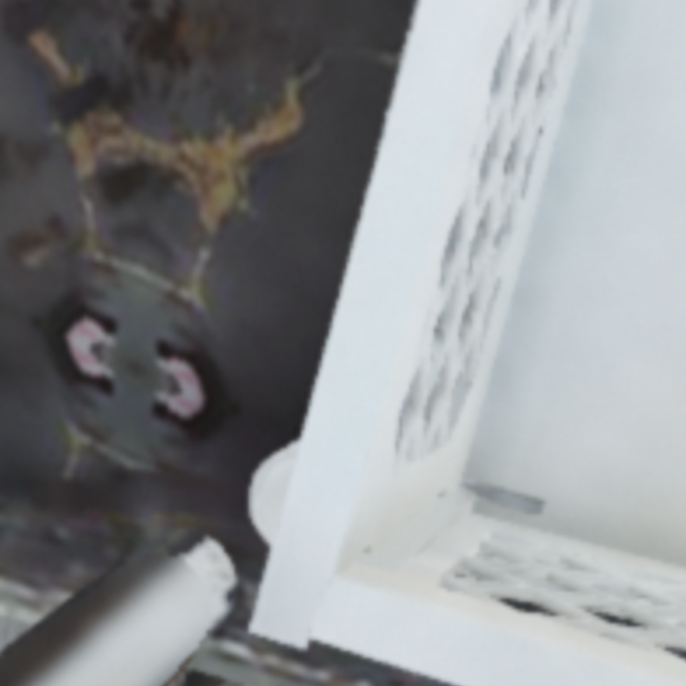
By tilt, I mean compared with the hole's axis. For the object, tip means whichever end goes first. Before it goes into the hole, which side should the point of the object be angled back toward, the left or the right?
It should be angled back toward the right.
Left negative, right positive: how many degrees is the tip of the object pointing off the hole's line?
-5°
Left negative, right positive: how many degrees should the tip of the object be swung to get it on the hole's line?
5°
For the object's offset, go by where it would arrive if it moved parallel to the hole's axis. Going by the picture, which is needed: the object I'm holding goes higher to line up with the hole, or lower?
lower
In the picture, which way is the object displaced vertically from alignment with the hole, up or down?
Up
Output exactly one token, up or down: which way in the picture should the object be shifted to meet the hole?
down
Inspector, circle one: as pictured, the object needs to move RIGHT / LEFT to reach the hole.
Left
